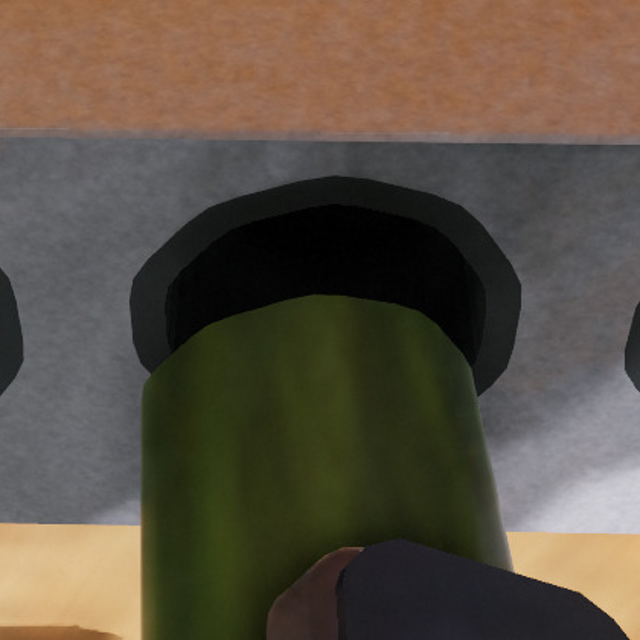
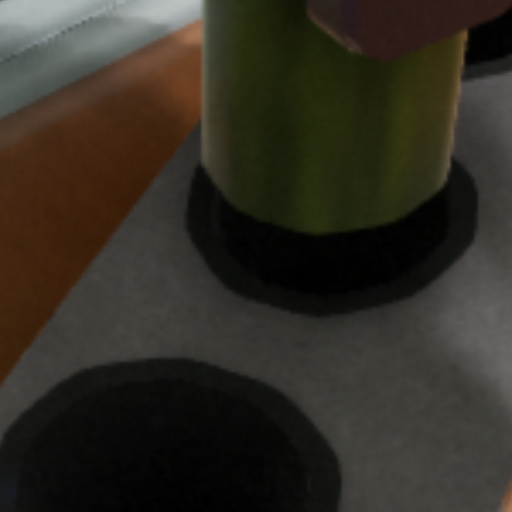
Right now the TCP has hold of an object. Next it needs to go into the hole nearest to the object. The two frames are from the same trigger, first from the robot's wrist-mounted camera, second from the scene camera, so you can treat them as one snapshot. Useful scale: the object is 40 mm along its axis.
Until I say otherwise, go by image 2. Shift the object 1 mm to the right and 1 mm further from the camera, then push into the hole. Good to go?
No. Swing the object's rear end 2.8 deg to the left and 3.9 deg nearer to the camera, pivoting on its leading end. Then make that move, and slide it straight in.
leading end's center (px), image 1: [309, 409]
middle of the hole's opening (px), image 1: [328, 325]
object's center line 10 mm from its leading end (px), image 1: [320, 512]
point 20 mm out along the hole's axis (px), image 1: [331, 517]
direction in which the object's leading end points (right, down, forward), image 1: [-0.06, -0.71, 0.71]
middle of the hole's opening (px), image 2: [330, 203]
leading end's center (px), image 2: [325, 150]
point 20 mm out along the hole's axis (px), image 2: [331, 65]
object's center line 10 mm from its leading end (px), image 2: [330, 74]
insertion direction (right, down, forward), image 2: [-0.03, 0.82, 0.57]
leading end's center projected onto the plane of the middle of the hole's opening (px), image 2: [325, 212]
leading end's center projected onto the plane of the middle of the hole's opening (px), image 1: [309, 324]

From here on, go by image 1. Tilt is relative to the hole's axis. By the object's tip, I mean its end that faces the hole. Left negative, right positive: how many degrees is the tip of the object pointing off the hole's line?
-4.6°

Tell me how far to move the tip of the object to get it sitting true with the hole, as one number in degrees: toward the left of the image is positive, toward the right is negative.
-4.6°
